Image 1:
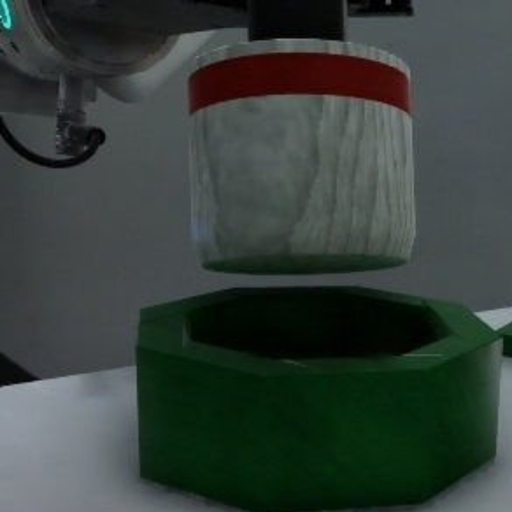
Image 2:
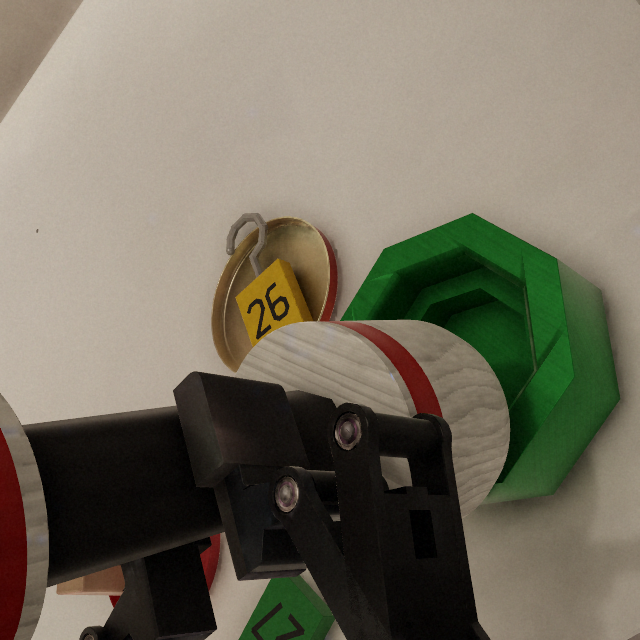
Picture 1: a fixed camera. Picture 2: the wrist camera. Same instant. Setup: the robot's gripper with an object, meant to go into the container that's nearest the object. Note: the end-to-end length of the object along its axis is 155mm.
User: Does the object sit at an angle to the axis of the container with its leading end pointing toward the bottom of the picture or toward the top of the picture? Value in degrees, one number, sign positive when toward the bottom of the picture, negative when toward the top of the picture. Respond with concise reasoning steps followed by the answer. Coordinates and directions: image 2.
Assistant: Leading end at (422, 420)
50 mm back along its center line: (296, 448)
If it were straight, that would be at (288, 380)
The difference has a component of 59.2 px toward the bottom of the picture
At about 4.78 px/mm, that's 59.2 / 4.78 = 12.4 mm
Its rear end leans asin(12.4 / 50) = 14° that way, so its leading end points toward the top of the picture
=> -14
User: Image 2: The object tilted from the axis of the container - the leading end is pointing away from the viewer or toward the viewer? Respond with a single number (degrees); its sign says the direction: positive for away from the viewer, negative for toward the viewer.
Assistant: 9
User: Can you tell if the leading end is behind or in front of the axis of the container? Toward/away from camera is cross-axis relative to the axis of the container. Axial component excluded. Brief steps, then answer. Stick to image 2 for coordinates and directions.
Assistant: Image 2: leading end at (422, 420), container at (435, 351)
Image 1: leading end at (306, 265), container at (317, 322)
Let g be the gap along the axis, d the offset away from image 2's camera, and s the offset downward in image 2
s ≈ 18.5 mm
In image 2 it looks -3.8 mm out along the axis: 0.6 g + 0.8 d - 0.06 s = -3.8
In image 1 it looks 13.5 mm out along the axis: 0.97 g - 0.08 d + 0.23 s = 13.5
Solving: g = 8.7 mm, d = -9.9 mm
=> In front
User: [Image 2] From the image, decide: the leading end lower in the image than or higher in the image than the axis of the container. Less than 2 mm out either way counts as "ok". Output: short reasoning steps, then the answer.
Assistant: Leading end at (422, 420), container at (435, 351)
Gap along the axis ≈ 8.7 mm
Pushed straight in, it lands at (441, 426)
Its miss has a component of 68.0 px toward the bottom of the picture
Scale that way ≈ 3.68 px/mm
Offset = 68.0 / 3.68 = 18.5 mm
=> Lower
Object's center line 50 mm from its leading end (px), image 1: (299, 57)
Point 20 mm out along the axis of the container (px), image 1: (319, 232)
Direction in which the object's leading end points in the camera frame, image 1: [0.04, 1.00, -0.02]
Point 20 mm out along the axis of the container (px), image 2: (392, 333)
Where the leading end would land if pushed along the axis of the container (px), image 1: (306, 301)
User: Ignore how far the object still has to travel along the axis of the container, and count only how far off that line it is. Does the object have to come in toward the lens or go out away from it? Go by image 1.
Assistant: in
